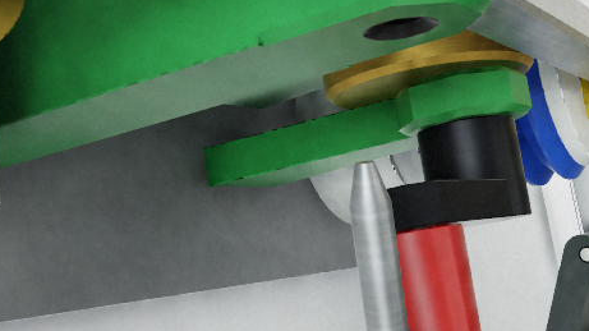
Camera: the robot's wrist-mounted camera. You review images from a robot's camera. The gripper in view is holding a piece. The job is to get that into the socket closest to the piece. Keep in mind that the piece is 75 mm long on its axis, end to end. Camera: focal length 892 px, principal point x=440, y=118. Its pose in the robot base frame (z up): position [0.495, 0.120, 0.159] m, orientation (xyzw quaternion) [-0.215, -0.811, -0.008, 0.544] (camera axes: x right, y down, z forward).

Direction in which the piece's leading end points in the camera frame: [-0.13, -0.99, -0.10]
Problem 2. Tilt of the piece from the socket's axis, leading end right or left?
Right
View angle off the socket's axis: 74°
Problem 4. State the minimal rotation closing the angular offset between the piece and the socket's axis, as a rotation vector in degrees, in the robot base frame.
[8, -4, -13]
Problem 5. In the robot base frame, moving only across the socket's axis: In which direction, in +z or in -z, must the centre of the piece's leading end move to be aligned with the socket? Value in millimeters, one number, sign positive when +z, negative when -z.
+10
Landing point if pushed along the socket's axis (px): x=347, y=49
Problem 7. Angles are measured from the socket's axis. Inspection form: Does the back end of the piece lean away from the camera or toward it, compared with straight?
The back end leans 15° away from the camera.
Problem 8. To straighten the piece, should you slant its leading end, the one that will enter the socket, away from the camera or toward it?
away
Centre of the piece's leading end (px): x=364, y=162
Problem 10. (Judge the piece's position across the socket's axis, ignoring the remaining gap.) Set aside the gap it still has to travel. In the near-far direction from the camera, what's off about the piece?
It's too far from the camera.
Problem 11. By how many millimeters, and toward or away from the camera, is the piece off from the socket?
6 mm away from the camera.
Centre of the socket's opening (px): x=400, y=28
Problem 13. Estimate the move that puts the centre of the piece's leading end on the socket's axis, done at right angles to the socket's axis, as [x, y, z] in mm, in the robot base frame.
[1.7, -0.8, 9.9]
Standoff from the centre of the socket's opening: 16 mm
